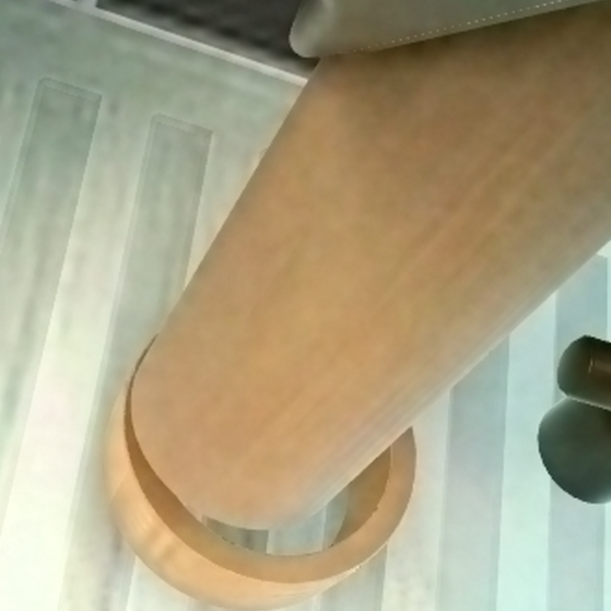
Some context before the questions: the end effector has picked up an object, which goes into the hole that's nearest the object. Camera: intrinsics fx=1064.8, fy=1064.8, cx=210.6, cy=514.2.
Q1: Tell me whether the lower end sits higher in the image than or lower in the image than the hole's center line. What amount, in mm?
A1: Lower, 1.0 mm

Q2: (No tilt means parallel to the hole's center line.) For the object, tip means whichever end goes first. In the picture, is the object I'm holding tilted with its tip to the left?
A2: Yes

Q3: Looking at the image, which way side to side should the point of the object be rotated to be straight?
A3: Right

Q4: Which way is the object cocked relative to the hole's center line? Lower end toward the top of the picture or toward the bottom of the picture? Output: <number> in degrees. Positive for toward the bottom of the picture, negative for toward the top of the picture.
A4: 7.4

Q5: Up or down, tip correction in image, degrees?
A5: Up 7.4°

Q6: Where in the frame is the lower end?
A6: [240, 425]

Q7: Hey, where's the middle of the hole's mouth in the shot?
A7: [275, 434]

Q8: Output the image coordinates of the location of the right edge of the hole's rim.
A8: [391, 447]

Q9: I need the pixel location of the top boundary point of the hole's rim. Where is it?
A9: [273, 321]

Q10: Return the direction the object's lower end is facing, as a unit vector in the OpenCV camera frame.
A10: [-0.37, 0.42, 0.83]

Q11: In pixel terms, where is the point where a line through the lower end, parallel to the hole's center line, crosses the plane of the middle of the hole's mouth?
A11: [231, 436]

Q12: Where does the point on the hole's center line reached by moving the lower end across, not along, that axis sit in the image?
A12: [285, 423]
